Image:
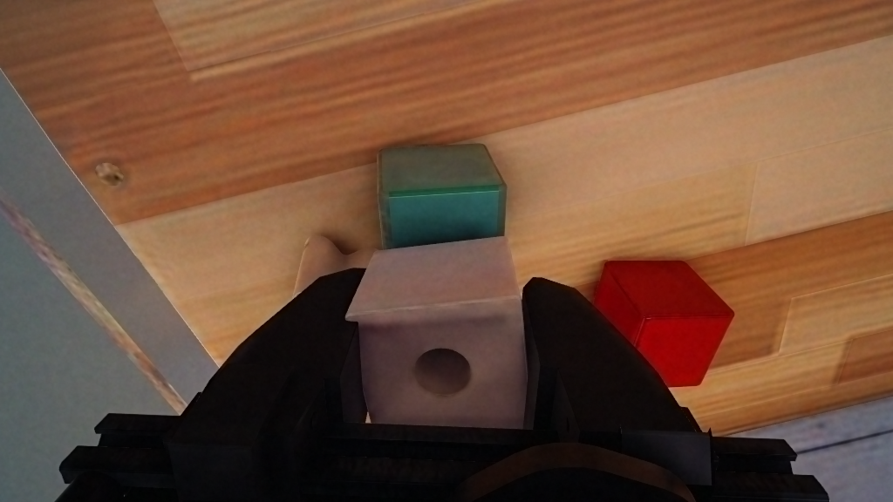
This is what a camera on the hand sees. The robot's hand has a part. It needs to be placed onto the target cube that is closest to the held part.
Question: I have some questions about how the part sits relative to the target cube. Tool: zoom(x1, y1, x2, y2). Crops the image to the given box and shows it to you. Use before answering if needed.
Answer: zoom(270, 102, 670, 502)
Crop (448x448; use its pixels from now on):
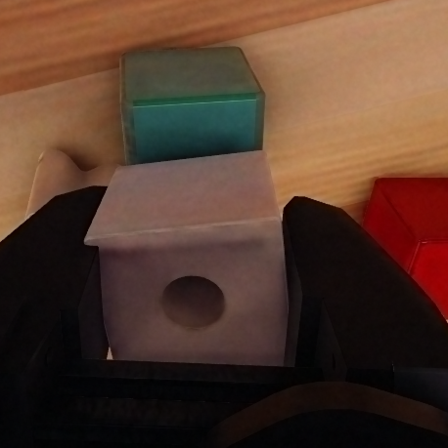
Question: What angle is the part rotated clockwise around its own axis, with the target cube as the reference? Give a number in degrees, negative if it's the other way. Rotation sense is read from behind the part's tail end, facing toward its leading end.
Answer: -7
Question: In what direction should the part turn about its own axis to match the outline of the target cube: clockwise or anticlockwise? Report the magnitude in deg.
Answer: 7 deg clockwise
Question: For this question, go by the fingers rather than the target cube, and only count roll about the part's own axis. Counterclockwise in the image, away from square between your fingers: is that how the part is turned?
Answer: Yes
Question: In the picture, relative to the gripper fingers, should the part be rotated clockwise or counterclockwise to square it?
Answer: It should be rotated clockwise.
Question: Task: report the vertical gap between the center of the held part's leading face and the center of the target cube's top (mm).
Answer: 8.5
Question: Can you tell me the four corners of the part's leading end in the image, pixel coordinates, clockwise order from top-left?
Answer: (114, 165), (266, 148), (278, 272), (140, 285)
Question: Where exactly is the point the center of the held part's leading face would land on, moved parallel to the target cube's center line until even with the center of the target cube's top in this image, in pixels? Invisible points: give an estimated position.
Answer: (194, 197)
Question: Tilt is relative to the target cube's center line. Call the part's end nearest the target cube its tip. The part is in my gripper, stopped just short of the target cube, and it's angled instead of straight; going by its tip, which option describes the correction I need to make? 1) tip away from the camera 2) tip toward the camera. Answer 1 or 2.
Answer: 2
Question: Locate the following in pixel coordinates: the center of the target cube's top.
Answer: (196, 161)
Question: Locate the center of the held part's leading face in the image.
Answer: (199, 221)
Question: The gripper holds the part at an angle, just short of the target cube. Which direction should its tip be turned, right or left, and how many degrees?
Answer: Left, 7 degrees
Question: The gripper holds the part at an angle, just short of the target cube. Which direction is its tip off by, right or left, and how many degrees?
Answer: Right, 7 degrees
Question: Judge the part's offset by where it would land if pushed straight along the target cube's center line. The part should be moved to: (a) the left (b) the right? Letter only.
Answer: b
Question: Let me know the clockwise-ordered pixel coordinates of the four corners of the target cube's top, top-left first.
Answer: (121, 103), (267, 93), (260, 211), (132, 222)
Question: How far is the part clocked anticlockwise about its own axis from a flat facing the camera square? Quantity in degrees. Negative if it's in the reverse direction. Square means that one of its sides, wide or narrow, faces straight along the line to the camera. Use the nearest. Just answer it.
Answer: 11
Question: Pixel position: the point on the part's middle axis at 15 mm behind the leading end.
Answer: (196, 261)
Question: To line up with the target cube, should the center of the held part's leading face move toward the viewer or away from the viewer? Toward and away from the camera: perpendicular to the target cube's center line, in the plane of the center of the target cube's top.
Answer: toward
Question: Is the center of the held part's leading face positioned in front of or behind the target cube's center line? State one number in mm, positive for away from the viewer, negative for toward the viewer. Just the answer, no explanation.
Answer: 9.1
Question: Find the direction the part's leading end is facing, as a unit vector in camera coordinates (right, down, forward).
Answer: [0.04, -0.40, 0.92]
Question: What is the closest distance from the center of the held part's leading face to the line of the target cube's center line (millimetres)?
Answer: 9.3
